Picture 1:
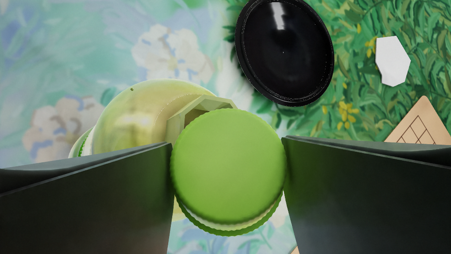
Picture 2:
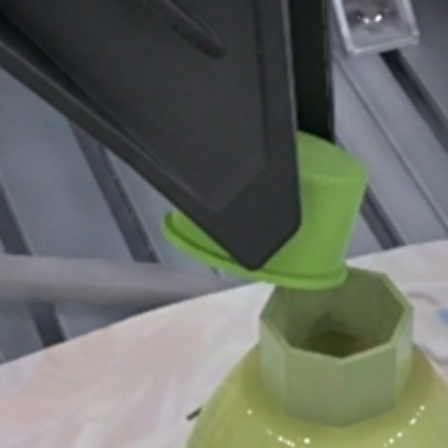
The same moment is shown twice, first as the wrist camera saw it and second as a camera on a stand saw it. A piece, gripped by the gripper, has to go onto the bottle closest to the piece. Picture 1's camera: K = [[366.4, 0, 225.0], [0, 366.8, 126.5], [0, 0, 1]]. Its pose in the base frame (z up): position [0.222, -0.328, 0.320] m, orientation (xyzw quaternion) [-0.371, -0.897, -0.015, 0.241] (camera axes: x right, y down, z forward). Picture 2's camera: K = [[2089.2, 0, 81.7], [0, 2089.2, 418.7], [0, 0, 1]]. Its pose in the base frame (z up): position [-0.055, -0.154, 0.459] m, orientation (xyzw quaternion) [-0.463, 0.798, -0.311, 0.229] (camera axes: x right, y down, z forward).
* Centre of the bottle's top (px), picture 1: (215, 133)
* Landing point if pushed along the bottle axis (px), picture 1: (214, 179)
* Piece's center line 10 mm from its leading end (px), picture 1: (228, 171)
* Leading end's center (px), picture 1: (228, 178)
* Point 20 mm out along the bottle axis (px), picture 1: (245, 123)
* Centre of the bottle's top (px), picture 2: (336, 312)

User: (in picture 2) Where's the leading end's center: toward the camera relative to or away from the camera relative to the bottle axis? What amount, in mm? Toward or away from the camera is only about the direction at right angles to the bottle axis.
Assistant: 4.5 mm away

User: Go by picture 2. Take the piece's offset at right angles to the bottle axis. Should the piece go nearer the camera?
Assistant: Yes

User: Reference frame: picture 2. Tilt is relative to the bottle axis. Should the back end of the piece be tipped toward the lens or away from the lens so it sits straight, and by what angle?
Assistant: Toward the lens, 24°

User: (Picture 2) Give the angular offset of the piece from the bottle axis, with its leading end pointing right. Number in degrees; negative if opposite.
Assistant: -16

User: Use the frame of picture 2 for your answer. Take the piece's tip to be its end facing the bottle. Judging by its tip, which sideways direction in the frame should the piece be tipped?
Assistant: Right
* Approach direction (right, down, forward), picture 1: [-0.44, 0.15, 0.88]
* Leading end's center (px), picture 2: (253, 251)
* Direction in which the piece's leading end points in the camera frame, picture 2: [-0.24, 0.90, 0.37]
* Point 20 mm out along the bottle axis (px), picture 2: (337, 224)
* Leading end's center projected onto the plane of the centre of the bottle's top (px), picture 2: (254, 296)
